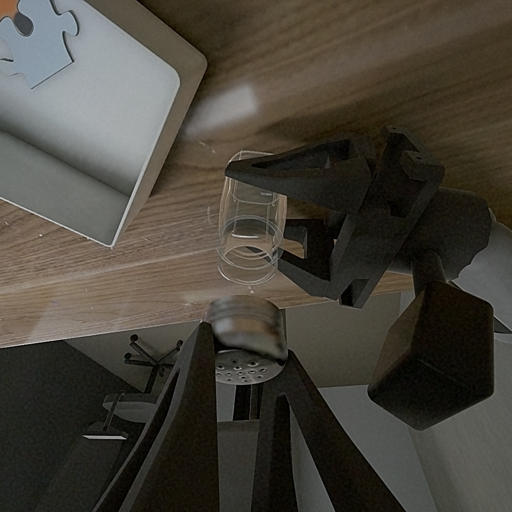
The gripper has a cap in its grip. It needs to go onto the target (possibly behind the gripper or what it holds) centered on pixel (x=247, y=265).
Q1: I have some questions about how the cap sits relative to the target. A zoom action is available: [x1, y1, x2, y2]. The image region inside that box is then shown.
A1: [120, 230, 300, 410]
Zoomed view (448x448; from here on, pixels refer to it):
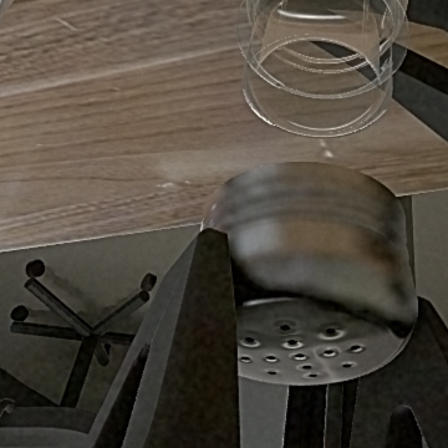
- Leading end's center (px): [304, 224]
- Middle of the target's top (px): [316, 88]
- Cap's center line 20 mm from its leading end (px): [300, 345]
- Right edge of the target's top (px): [392, 96]
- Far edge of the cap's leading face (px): [299, 276]
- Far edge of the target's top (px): [311, 138]
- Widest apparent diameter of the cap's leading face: 202 px
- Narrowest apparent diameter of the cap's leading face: 116 px
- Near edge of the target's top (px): [322, 30]
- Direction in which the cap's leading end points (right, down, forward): [-0.01, -0.67, 0.74]
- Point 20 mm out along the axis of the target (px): [308, 169]
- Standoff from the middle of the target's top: 30.1 mm
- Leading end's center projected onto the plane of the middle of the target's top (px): [317, 95]
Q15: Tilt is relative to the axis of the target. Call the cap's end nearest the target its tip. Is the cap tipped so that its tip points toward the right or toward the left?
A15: Its tip points toward the left.
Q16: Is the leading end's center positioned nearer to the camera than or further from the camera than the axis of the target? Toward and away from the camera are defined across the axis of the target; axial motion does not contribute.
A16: Further
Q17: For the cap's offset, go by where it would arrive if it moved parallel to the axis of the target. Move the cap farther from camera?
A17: No
